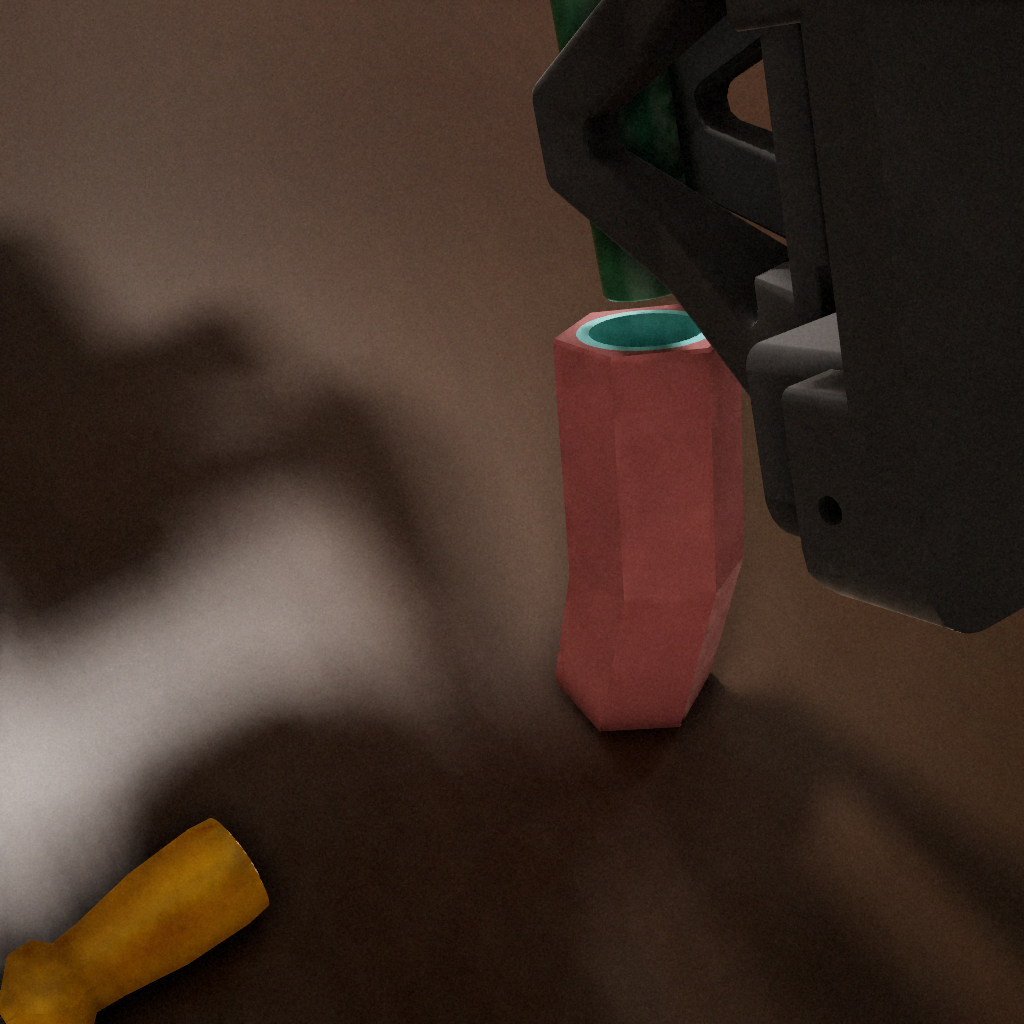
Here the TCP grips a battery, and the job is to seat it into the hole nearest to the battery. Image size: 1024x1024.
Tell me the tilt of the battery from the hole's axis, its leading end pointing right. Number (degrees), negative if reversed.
7
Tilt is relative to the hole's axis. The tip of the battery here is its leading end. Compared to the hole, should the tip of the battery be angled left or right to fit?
Left.
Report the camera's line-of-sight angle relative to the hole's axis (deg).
73 degrees
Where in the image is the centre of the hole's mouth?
(646, 329)
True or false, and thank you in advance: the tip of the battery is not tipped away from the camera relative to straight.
True
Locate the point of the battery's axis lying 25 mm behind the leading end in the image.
(622, 112)
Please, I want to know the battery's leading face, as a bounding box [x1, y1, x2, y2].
[603, 276, 700, 303]
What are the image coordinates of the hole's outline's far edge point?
(645, 313)
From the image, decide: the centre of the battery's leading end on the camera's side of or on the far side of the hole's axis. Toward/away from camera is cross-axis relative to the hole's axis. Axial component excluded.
Far side
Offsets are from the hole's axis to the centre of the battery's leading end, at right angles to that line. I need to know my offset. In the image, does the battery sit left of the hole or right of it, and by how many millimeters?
Right of it, 1.1 mm
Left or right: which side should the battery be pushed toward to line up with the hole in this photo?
left
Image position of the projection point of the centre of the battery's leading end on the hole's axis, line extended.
(644, 294)
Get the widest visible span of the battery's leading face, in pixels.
99 px
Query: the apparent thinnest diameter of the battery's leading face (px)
20 px
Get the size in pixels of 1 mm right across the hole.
7.0
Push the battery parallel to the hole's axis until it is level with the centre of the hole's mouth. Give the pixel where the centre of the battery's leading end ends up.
(653, 324)
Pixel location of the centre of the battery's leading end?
(652, 289)
